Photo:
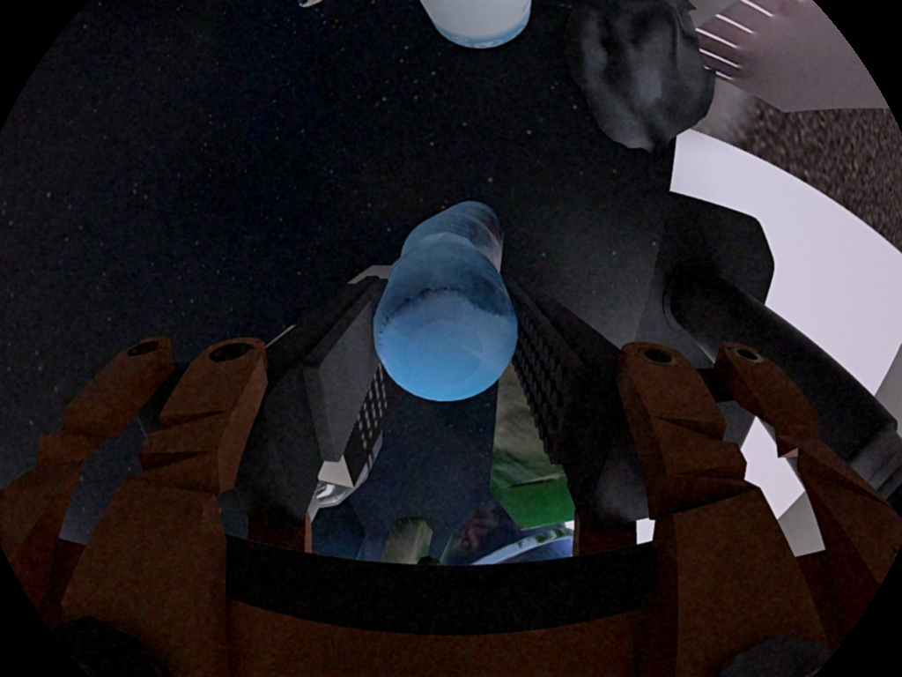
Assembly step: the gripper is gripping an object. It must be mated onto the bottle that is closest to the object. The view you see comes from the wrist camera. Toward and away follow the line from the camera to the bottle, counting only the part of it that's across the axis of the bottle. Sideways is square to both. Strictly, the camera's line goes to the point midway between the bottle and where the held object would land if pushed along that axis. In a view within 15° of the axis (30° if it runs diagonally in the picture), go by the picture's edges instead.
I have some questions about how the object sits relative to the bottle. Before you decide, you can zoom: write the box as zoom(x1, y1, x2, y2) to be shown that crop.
zoom(300, 190, 540, 430)
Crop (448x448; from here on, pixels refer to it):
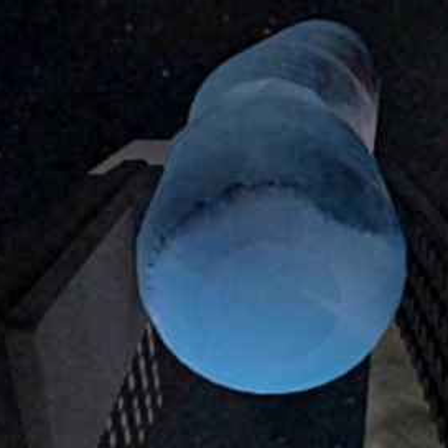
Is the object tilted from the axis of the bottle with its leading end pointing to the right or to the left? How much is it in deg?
Left, 10°
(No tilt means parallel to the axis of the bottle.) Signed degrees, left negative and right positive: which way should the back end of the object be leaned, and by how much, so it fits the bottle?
-10°
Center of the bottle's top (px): [243, 191]
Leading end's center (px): [272, 205]
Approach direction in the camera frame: [0.16, -0.45, 0.88]
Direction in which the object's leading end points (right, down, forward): [-0.01, -0.49, 0.87]
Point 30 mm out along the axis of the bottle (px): [197, 262]
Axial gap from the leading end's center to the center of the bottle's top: 5.8 mm
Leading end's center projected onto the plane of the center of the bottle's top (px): [278, 194]
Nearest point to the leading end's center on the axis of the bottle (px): [236, 202]
